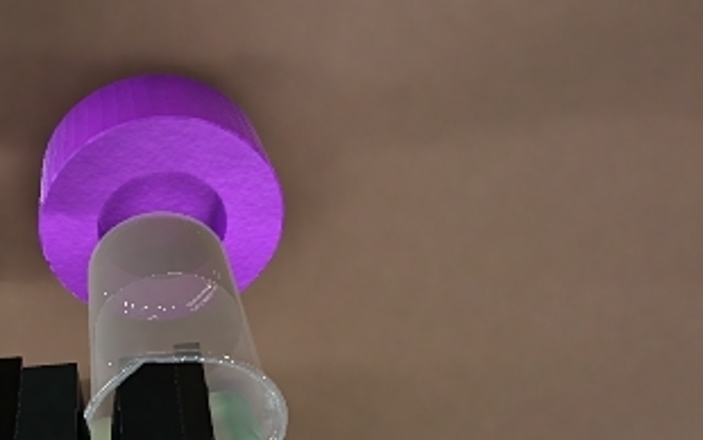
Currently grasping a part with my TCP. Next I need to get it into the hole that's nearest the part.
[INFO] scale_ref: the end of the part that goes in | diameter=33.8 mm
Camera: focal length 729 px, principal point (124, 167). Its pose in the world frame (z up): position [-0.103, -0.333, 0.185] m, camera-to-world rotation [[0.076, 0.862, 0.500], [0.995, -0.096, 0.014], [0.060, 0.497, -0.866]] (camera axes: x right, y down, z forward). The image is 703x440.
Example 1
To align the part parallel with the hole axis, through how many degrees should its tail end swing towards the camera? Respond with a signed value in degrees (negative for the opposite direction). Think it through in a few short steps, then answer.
Leading end at (157, 263)
30 mm back along its center line: (171, 352)
If it were straight, that would be at (171, 351)
The difference has a component of 0.8 px farther from the camera
At about 3.55 px/mm, that's 0.8 / 3.55 = 0.2 mm
Its tail end leans asin(0.2 / 30) = 0° that way
=> 0
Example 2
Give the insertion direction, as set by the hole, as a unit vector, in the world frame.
[0.00, 0.00, -1.00]
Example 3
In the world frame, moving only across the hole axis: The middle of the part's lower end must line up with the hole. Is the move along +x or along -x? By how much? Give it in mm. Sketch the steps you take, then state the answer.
Move right ≈ 2.9 mm, along [-0.09, 1.00, 0.00]
Move farther from the camera ≈ 2.4 mm, along [1.00, 0.09, 0.00]
x: 2.9 × -0.09 + 2.4 × 1.0 = 2.1 mm
=> 2.1 mm +x
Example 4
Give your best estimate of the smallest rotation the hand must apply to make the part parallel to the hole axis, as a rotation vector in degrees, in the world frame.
[0, 0, 0]
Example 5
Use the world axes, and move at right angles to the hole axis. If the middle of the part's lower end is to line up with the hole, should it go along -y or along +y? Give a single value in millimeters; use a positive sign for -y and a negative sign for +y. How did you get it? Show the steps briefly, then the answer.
Move right ≈ 2.9 mm, along [-0.09, 1.00, 0.00]
Move farther from the camera ≈ 2.4 mm, along [1.00, 0.09, 0.00]
y: 2.9 × 1.0 + 2.4 × 0.09 = 3.1 mm
=> -3.1
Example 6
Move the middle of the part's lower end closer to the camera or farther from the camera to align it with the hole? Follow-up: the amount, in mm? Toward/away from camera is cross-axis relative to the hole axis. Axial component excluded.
2.4 mm farther
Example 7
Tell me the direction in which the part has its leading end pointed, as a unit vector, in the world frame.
[-0.01, 0.00, -1.00]
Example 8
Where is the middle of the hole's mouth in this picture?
(162, 227)
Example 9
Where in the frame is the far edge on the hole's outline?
(171, 278)
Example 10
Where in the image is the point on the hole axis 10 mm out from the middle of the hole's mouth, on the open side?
(166, 250)
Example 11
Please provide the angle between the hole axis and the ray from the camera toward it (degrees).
35
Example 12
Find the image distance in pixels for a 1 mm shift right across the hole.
3.8
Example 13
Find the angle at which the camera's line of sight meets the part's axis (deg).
38
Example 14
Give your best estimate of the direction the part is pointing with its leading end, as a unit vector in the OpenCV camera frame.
[-0.06, -0.50, 0.86]
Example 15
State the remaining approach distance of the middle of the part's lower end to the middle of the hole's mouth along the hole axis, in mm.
17.7 mm
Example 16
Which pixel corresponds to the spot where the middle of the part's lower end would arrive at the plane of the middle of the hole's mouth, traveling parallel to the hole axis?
(150, 222)
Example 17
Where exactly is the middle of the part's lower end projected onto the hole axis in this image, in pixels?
(170, 269)
